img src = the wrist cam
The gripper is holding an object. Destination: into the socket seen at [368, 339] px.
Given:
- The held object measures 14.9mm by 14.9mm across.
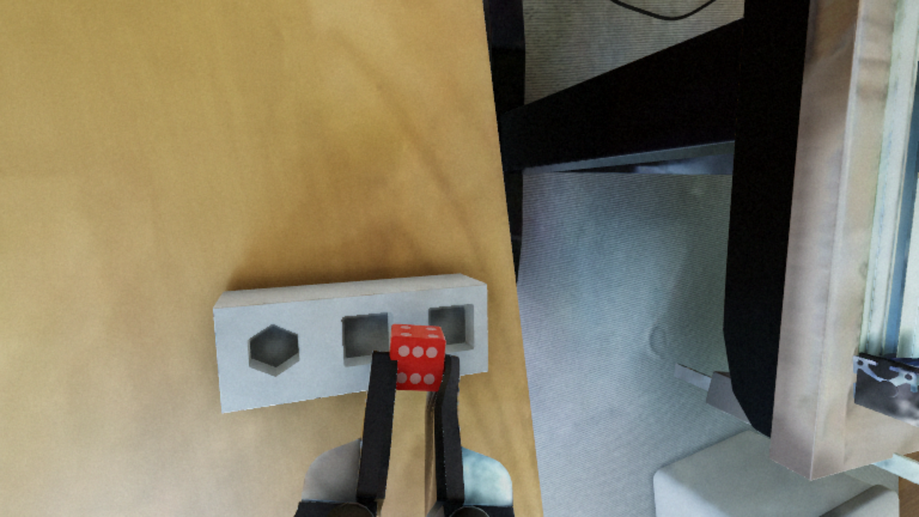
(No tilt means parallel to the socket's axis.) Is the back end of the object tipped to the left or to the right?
left
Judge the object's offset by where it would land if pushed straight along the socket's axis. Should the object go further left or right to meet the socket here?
left
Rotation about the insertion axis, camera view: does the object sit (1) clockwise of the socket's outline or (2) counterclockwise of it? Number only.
1
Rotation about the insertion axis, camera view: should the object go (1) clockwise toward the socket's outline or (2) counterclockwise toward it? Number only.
2
